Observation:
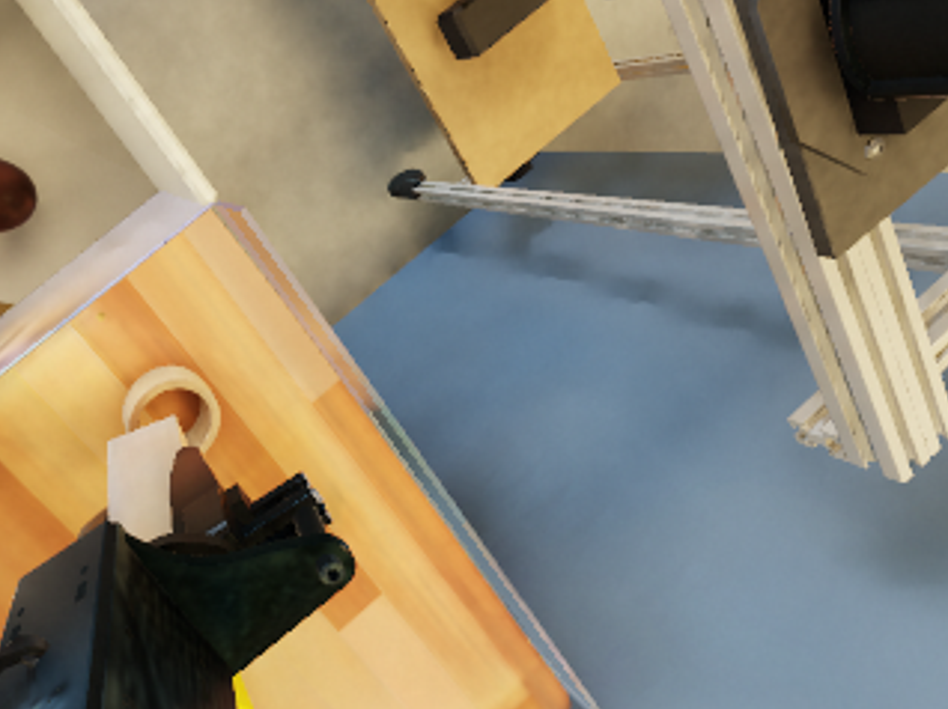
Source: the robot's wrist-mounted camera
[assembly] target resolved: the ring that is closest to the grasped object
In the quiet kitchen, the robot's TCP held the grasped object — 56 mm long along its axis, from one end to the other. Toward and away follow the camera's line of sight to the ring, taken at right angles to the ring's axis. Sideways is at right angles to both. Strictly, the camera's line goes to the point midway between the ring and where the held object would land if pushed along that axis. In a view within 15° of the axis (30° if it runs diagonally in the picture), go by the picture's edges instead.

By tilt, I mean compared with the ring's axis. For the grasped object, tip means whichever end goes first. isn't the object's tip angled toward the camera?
yes

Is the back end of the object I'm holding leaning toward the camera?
No.

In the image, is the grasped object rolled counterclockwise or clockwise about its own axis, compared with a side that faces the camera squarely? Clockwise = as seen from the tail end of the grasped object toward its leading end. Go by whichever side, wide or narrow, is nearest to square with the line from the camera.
counterclockwise

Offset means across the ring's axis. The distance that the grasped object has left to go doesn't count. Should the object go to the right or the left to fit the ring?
It should go to the right.

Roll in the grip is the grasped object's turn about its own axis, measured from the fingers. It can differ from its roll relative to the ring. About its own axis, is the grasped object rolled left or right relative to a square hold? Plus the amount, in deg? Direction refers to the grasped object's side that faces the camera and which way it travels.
14.9° right
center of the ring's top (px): (175, 424)
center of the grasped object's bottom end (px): (154, 457)
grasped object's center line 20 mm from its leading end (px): (159, 493)
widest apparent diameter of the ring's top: 96 px
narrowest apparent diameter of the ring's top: 85 px
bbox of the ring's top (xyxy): [128, 378, 220, 468]
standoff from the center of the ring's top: 14.4 mm
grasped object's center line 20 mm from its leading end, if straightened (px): (165, 486)
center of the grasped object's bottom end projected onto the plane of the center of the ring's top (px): (147, 438)
